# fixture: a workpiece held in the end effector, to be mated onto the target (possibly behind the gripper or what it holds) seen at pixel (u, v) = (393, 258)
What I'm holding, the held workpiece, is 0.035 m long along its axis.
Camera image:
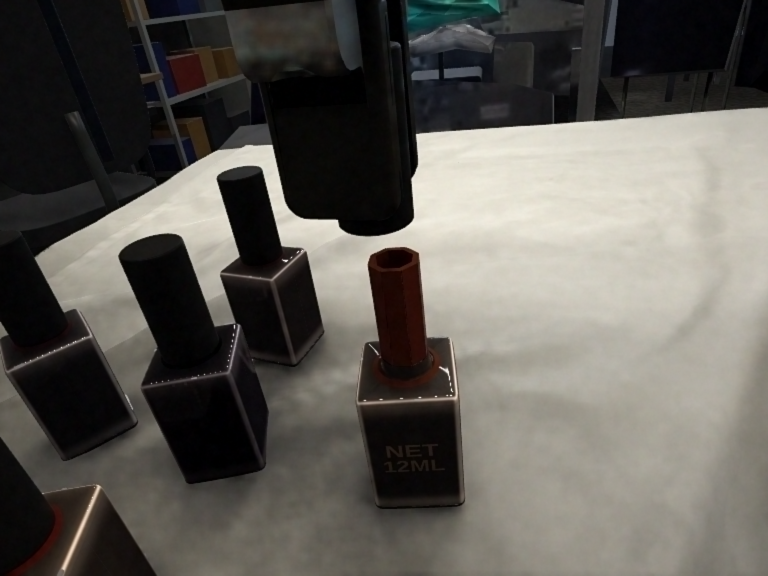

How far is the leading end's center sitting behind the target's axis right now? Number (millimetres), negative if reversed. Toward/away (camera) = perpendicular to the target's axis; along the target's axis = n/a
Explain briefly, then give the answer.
Leading end at [376, 220], target at [393, 258]
Gap along the axis ≈ 11.6 mm
Pushed straight on, it lands at [382, 265]
Its miss has a component of 5.6 px toward the viewer
Scale that way ≈ 2.01 px/mm
Offset = 5.6 / 2.01 = 2.8 mm
Answer: -2.8

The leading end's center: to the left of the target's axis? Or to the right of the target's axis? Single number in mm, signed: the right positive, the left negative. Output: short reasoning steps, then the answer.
Leading end at [376, 220], target at [393, 258]
Gap along the axis ≈ 11.6 mm
Pushed straight on, it lands at [382, 265]
Its miss has a component of 11.7 px to the left
Scale that way ≈ 4.24 px/mm
Offset = 11.7 / 4.24 = 2.8 mm
Answer: -2.8
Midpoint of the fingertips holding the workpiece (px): [355, 189]
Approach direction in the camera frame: [0.12, 0.85, 0.52]
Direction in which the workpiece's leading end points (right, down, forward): [0.10, 0.85, 0.52]
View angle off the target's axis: 62 degrees
